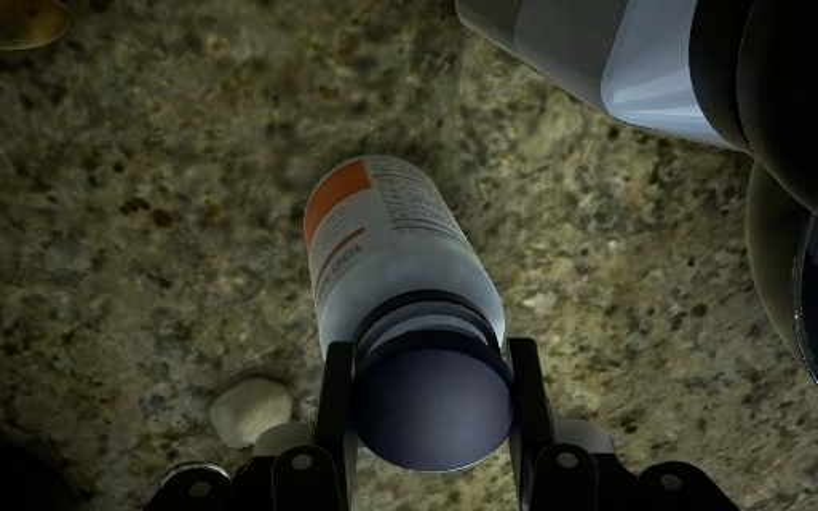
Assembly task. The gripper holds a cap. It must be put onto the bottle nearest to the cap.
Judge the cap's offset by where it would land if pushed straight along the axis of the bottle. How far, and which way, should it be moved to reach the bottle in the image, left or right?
0.6 mm right

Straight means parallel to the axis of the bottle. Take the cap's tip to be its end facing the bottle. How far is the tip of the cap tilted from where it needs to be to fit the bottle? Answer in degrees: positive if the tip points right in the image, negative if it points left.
+12°
